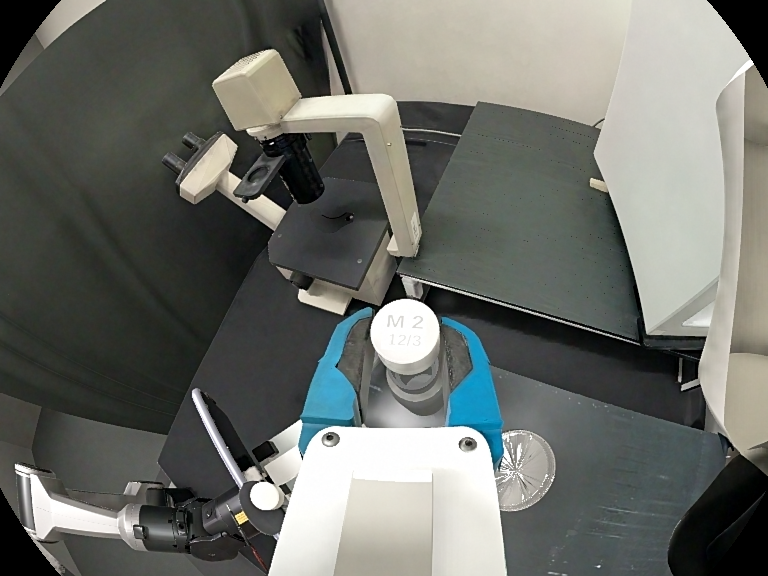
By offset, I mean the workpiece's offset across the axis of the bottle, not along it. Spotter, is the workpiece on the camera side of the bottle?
No
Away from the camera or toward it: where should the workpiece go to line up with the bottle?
Toward it
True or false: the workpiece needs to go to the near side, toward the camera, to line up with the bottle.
True
